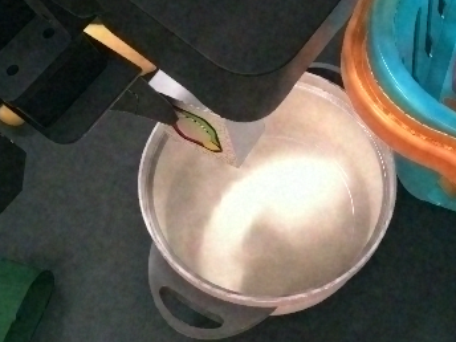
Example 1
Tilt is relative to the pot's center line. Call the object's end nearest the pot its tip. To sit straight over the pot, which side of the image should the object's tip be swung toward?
Left
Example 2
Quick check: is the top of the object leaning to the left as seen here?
Yes.
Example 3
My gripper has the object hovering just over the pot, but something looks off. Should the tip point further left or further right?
Further left.
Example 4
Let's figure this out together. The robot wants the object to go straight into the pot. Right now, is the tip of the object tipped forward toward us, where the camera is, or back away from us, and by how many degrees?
Forward toward us, 6.0 degrees.
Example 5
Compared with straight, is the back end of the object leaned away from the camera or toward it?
Away from the camera
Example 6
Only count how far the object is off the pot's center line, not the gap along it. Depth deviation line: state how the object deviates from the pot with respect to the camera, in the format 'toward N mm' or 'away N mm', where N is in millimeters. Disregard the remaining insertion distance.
away 12 mm
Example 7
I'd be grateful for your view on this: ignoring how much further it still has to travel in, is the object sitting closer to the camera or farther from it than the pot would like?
farther
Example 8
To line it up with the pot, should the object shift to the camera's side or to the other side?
the camera's side
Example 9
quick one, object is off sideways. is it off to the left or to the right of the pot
to the left
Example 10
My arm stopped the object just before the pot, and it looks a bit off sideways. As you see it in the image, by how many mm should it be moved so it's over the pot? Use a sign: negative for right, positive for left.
-21 mm
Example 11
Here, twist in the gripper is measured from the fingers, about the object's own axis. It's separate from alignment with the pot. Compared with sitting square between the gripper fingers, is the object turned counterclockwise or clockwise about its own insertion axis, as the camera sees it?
Counterclockwise
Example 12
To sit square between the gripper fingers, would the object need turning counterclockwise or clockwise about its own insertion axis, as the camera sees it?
Clockwise
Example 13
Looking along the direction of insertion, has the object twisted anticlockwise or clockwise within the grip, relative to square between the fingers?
anticlockwise
